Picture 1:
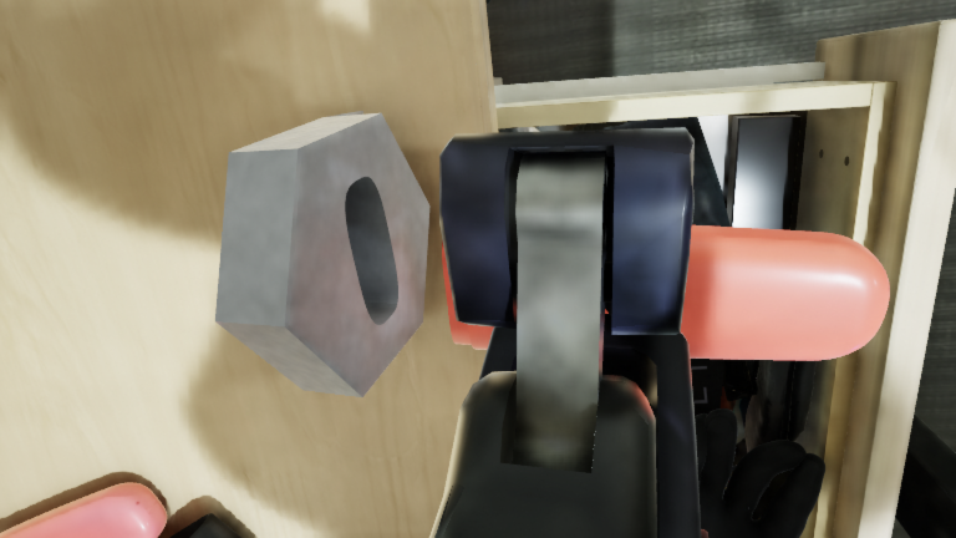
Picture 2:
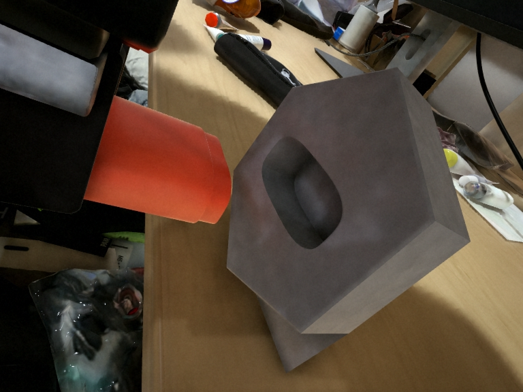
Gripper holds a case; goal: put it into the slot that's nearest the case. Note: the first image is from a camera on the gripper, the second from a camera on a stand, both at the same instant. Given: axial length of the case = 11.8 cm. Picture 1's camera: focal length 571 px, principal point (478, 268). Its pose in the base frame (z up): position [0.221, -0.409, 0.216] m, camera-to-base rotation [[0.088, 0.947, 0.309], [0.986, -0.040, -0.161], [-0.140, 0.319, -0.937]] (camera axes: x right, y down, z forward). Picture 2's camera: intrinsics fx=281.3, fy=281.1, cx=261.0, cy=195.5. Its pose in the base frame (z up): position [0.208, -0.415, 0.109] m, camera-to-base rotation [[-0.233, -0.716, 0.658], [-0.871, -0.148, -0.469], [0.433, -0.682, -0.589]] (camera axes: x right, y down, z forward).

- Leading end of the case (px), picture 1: (454, 284)
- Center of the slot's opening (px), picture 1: (374, 253)
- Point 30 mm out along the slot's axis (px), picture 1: (471, 254)
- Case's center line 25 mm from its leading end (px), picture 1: (532, 287)
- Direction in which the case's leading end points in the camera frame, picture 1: [-0.97, -0.03, 0.25]
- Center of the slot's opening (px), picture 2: (294, 185)
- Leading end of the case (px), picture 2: (213, 175)
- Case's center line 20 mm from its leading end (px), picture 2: (154, 157)
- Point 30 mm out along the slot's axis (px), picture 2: (210, 148)
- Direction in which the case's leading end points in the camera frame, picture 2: [0.83, 0.24, 0.50]
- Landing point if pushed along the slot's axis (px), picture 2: (248, 188)
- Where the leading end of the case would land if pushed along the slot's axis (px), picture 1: (410, 283)

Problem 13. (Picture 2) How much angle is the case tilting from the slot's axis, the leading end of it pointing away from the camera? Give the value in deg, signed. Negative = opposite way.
-5

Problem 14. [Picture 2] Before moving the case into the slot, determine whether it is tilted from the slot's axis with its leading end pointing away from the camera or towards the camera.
Towards

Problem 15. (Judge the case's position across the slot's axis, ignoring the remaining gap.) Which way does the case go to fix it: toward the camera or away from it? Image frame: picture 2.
Toward the camera, 23.6 mm.

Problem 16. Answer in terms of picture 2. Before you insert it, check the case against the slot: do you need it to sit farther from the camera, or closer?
Closer

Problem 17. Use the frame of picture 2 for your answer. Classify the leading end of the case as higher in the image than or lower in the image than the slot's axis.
Lower

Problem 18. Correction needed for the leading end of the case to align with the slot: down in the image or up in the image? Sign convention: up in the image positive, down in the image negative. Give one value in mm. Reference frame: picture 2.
6.9

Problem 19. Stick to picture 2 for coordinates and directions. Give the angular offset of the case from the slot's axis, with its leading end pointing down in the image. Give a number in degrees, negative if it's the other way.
-4

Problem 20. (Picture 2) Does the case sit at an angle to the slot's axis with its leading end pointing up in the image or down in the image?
Up
